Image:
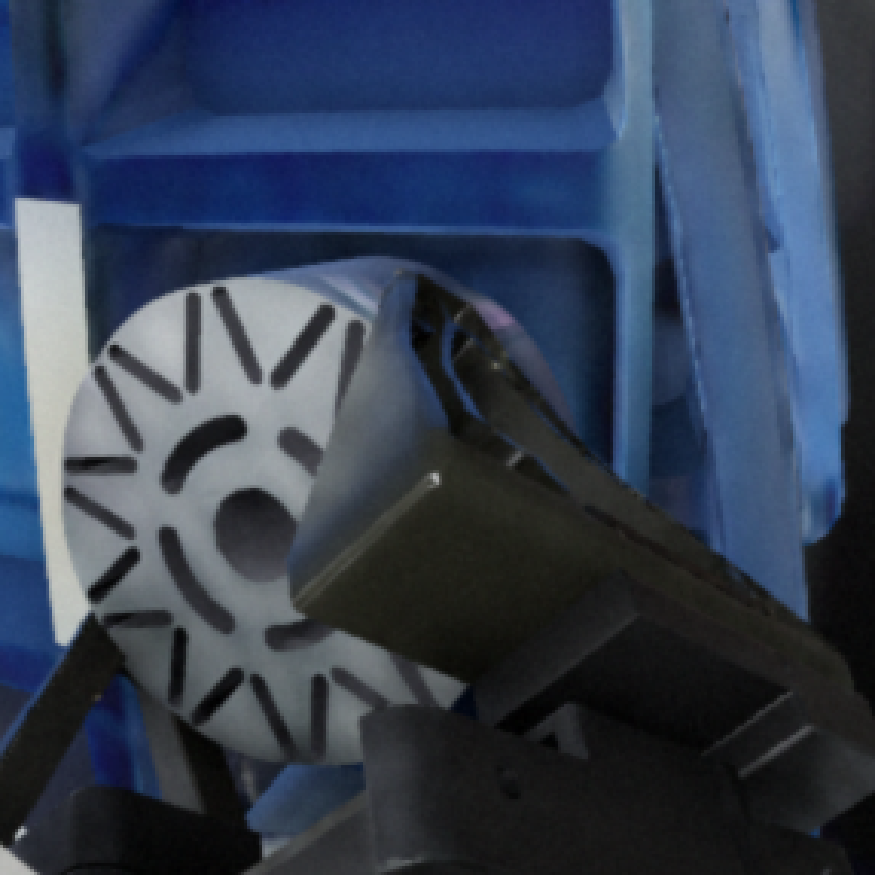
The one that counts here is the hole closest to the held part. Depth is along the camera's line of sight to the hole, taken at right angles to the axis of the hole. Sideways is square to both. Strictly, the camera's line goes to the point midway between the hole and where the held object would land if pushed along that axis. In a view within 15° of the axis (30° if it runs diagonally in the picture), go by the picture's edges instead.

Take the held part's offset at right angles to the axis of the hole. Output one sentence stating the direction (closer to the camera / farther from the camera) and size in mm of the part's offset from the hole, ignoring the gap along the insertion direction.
The part is 14 mm closer to the camera.
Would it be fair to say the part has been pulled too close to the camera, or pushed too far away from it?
pulled
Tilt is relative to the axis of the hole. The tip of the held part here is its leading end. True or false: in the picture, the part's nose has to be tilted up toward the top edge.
True
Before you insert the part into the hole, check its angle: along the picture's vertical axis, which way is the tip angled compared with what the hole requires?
Down
